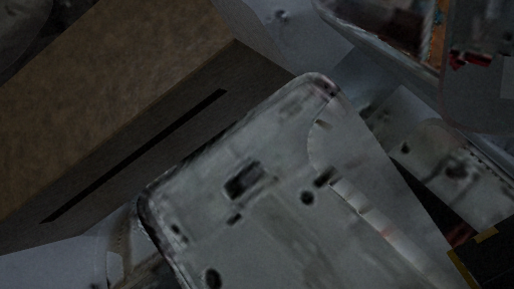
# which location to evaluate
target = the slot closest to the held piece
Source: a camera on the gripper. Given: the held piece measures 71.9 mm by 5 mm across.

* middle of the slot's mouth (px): [129, 160]
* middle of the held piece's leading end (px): [220, 133]
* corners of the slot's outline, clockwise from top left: [37, 224], [219, 88], [228, 90], [52, 221]
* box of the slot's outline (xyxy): [37, 88, 228, 224]
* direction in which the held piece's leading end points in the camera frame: [-0.55, -0.83, 0.09]
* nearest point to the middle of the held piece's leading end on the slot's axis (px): [142, 184]
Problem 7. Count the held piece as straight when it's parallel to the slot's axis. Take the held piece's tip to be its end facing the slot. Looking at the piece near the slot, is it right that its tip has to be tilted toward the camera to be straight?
No
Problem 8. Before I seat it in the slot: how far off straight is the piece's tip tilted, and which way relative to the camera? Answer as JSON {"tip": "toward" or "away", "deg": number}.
{"tip": "toward", "deg": 5}
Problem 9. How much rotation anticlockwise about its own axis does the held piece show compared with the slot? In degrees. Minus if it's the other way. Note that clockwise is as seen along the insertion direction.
0
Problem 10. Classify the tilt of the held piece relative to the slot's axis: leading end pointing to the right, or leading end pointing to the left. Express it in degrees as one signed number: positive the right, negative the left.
-2
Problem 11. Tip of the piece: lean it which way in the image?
Right
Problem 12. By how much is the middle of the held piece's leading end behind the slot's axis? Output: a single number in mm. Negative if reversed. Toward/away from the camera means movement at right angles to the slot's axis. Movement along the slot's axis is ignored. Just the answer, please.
-6.9
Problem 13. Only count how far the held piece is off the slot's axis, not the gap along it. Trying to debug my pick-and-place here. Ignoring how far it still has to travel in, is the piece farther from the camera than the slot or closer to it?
Closer
